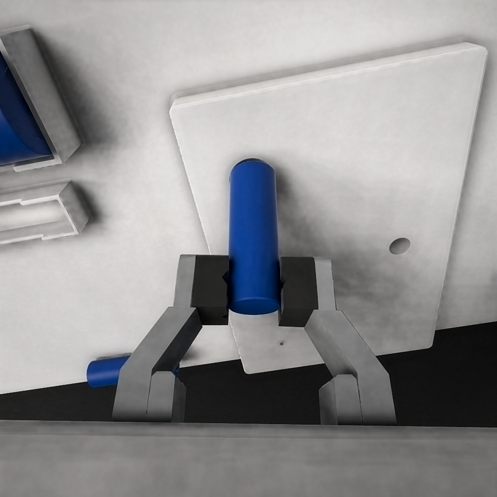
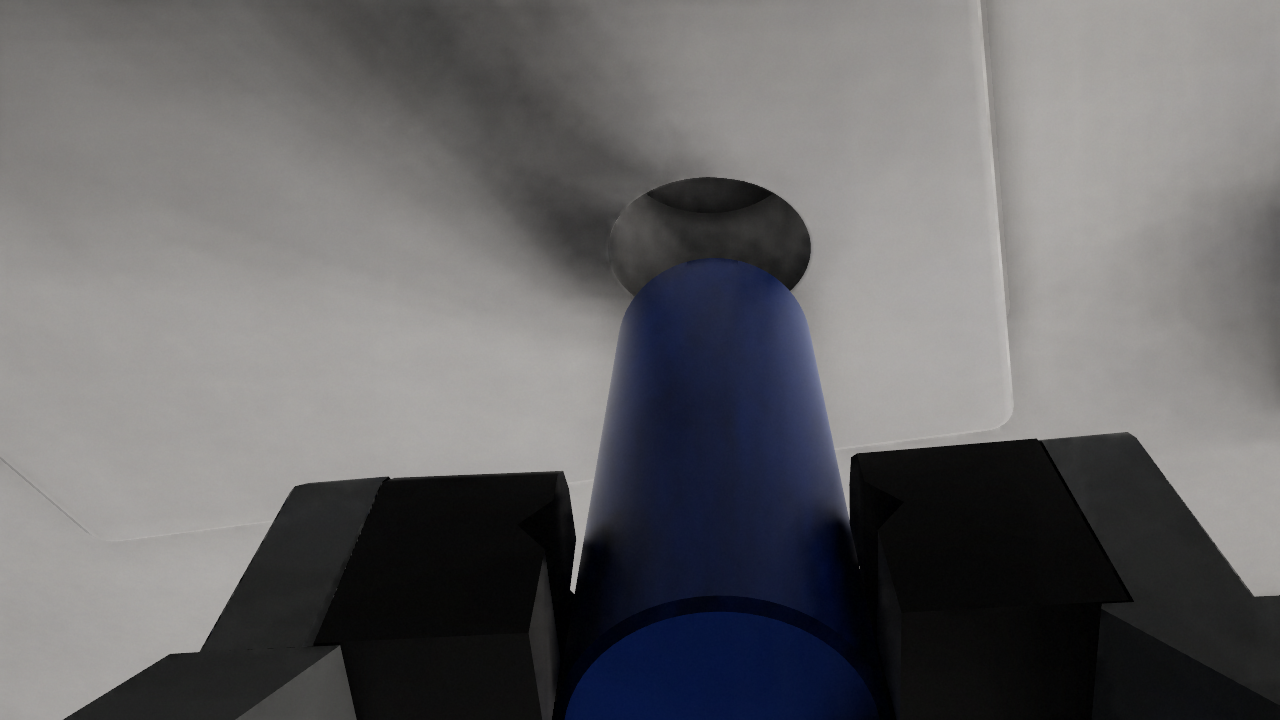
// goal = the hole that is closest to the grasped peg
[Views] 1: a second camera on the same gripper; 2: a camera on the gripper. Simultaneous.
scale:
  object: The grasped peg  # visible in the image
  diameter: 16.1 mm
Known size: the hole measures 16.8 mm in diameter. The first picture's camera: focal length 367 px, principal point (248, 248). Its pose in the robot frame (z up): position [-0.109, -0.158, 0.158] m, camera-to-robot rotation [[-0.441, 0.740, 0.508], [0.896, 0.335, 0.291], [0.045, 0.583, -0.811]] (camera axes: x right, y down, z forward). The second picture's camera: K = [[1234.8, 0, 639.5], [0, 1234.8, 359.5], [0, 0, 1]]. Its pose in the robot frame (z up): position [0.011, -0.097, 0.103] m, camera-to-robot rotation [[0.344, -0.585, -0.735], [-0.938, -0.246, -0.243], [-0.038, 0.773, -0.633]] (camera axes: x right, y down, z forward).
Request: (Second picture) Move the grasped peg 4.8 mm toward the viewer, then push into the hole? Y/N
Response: No. Tilt the grasped peg's rear end 27° away from the viewer, pivoting on its leading end. Then make that move, and guide it straight in.
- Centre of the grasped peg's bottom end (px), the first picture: (252, 175)
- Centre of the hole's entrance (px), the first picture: (252, 179)
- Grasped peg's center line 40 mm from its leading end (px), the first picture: (254, 279)
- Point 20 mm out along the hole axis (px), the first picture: (255, 205)
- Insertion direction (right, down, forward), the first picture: [-0.05, -0.58, 0.81]
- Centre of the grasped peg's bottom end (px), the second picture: (713, 347)
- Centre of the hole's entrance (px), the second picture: (708, 253)
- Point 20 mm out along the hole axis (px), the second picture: (707, 448)
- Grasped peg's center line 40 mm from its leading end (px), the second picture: (719, 631)
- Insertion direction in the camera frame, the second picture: [0.04, -0.77, 0.63]
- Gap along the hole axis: 6.3 mm
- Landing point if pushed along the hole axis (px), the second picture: (714, 292)
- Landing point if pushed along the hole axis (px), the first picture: (251, 167)
